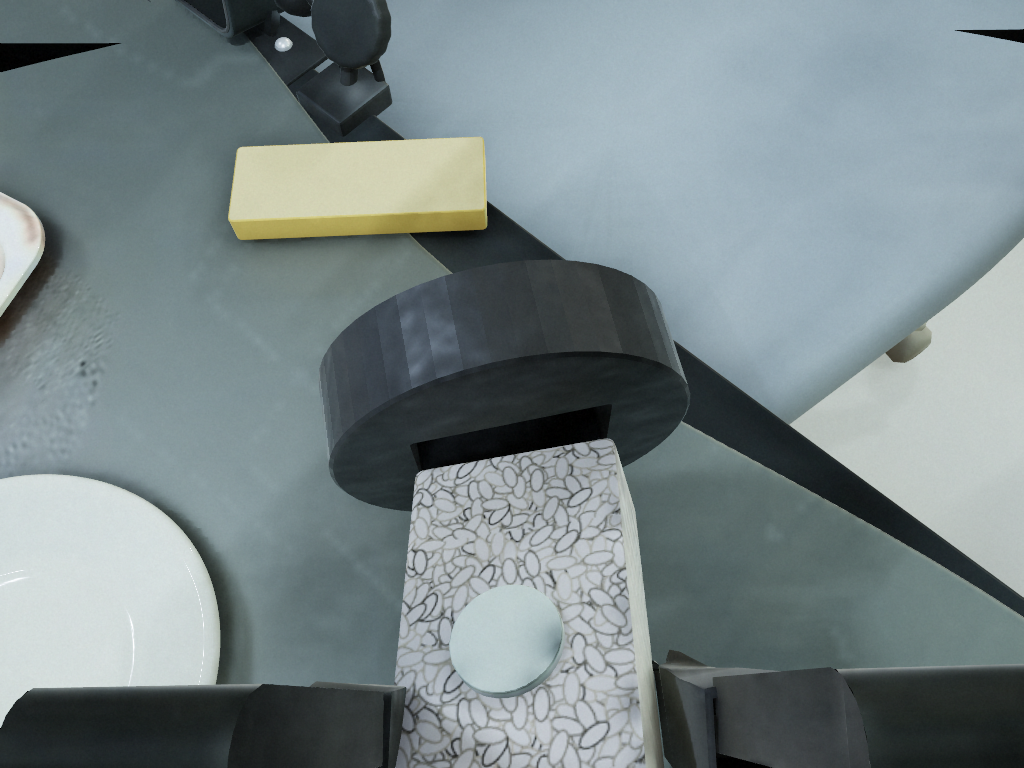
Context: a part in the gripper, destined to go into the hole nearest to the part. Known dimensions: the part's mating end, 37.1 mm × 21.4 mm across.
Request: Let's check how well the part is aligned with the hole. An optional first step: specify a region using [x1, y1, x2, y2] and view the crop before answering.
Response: [230, 138, 860, 768]
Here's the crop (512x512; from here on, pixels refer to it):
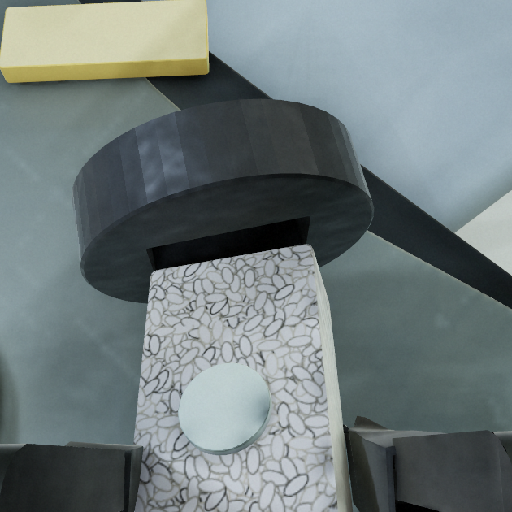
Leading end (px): (241, 284)
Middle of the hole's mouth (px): (230, 250)
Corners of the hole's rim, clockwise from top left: (145, 248), (310, 215), (304, 252), (157, 282)
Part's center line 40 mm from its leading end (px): (243, 450)
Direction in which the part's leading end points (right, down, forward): [0.00, -0.72, 0.70]
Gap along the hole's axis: 9.9 mm
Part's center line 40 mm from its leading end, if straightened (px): (281, 463)
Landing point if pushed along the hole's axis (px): (232, 245)
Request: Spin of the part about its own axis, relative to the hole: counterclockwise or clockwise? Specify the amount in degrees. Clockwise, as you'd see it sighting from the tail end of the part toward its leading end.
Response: Counterclockwise, 12°
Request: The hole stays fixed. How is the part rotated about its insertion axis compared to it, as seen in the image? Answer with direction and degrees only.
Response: counterclockwise 12 degrees
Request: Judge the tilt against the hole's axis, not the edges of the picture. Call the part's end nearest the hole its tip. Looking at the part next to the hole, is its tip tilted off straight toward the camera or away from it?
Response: Its tip is tilted off away from the camera.
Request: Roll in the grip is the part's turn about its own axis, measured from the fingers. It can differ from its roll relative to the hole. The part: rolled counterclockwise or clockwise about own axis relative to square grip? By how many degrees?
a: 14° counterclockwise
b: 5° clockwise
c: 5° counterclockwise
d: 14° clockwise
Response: a
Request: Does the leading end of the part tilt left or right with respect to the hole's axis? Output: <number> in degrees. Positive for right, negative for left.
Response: 10
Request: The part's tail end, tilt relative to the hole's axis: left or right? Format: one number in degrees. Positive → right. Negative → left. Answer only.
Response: -10
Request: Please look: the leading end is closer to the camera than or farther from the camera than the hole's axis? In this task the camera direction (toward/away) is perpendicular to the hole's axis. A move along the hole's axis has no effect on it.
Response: Closer
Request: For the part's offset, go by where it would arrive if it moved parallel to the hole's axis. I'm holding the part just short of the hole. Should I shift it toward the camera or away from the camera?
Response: I should shift it away from the camera.
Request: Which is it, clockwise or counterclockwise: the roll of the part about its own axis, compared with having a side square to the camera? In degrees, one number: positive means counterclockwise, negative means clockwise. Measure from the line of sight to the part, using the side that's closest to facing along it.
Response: 15
